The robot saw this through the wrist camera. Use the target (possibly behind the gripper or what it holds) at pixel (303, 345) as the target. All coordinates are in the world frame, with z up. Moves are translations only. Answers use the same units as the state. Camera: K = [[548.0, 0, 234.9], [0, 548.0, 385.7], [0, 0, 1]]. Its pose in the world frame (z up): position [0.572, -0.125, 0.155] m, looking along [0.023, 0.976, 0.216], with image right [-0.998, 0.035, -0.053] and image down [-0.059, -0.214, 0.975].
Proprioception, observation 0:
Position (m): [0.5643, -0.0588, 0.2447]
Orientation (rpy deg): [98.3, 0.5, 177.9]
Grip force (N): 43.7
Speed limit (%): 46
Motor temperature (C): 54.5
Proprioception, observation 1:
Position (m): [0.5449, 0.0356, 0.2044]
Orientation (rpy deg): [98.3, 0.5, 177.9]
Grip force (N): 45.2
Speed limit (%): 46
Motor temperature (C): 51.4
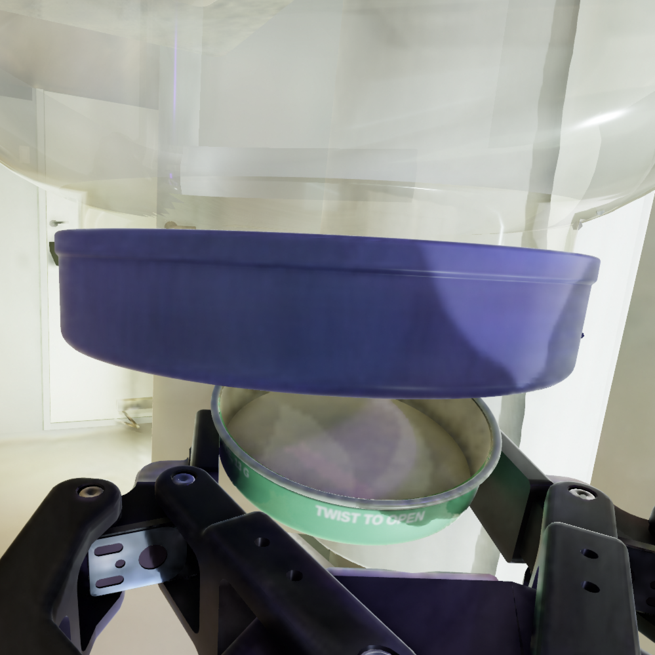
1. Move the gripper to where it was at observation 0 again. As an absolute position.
[0.5643, -0.0588, 0.2447]

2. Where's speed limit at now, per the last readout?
46%

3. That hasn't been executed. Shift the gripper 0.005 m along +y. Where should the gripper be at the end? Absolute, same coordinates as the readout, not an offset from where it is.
[0.5449, 0.0406, 0.2044]
